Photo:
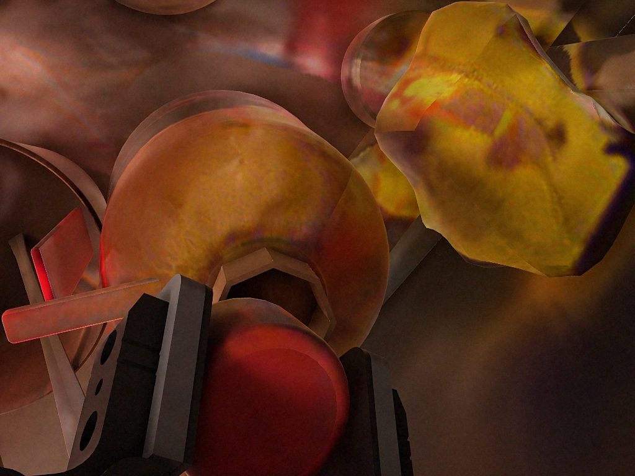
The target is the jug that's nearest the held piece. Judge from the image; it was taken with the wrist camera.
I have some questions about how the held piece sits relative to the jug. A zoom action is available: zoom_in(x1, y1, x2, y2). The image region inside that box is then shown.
zoom_in(50, 136, 390, 476)
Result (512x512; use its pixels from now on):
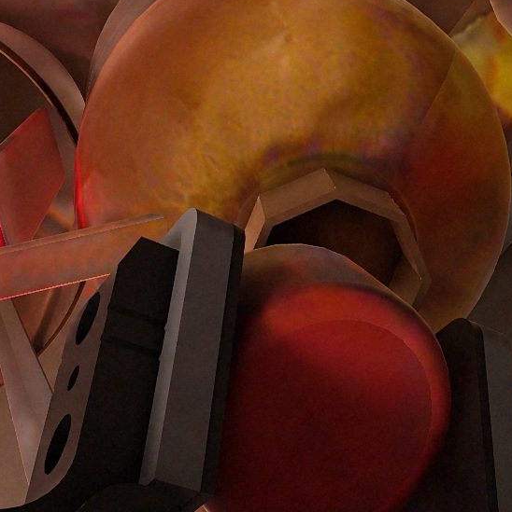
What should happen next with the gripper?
Swing the held piece's tail end 12° to the left and 4° nearer to the camera, pivoting on its leading end. Shift the held piece 11 mm to the right and 4 mm nearer to the camera. Then slide it straight on.
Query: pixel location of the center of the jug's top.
[336, 285]
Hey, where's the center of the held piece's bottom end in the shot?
[278, 362]
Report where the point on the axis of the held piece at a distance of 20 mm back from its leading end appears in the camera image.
[325, 420]
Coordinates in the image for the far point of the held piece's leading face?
[309, 468]
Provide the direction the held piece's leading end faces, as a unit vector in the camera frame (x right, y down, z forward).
[-0.40, -0.19, 0.90]
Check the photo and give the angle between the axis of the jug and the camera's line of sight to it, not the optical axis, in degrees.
19°
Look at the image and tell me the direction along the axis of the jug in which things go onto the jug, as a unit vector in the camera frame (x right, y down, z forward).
[-0.19, -0.18, 0.96]
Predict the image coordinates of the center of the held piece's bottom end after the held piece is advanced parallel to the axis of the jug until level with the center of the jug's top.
[272, 331]
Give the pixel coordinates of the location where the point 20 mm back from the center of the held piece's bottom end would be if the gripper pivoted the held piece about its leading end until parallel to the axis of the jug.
[290, 423]
